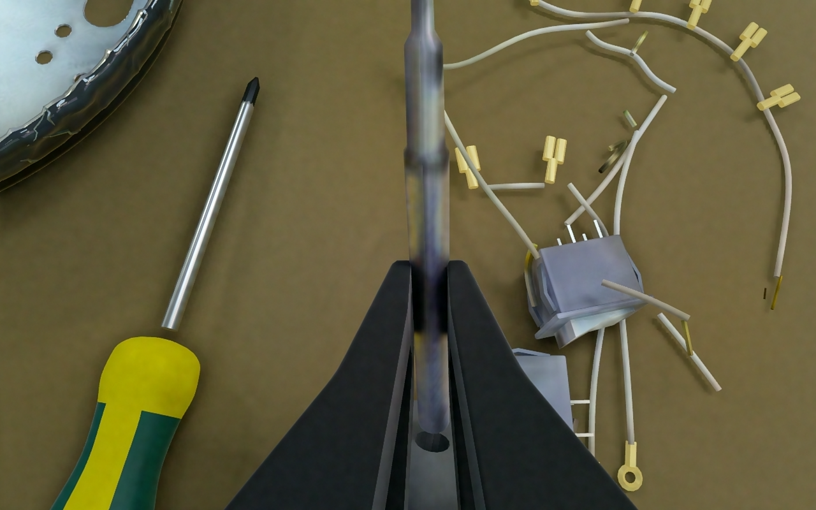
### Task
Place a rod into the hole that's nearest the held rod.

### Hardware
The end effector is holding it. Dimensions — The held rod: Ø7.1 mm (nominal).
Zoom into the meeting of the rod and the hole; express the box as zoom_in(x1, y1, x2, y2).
zoom_in(320, 280, 550, 510)
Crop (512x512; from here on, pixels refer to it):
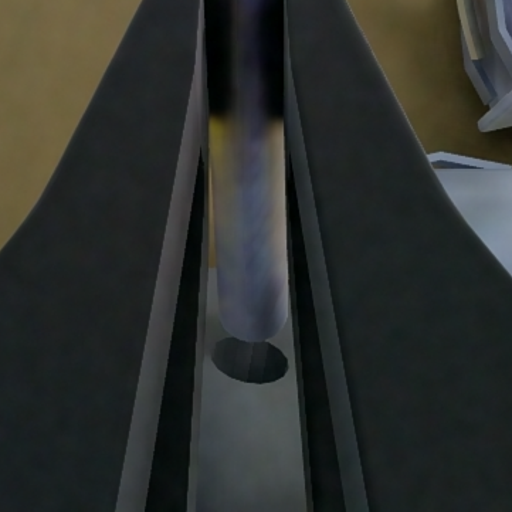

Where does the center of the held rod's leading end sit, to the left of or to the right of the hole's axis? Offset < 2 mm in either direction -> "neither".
neither

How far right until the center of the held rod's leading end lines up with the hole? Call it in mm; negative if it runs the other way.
0.3

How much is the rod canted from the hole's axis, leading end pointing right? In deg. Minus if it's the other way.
7

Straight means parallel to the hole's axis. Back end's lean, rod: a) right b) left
b

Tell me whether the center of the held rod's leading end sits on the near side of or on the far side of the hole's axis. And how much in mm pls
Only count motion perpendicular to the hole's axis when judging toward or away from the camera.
Far side, 0.2 mm

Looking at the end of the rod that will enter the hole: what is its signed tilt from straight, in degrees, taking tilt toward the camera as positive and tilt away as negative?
-23°

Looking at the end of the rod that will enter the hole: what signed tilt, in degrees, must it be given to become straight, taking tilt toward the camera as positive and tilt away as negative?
23°
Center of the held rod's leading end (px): [253, 317]
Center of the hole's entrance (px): [249, 359]
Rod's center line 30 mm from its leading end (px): [247, 111]
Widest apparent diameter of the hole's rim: 79 px
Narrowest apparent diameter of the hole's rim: 45 px
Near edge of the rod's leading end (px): [249, 347]
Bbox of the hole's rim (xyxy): [210, 335, 288, 384]
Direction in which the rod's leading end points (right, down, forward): [0.05, 0.79, 0.61]
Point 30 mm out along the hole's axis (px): [295, 94]
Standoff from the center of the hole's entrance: 4.7 mm
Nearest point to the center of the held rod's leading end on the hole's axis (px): [256, 319]
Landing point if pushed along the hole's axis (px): [246, 357]
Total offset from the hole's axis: 0.4 mm
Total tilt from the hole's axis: 24°
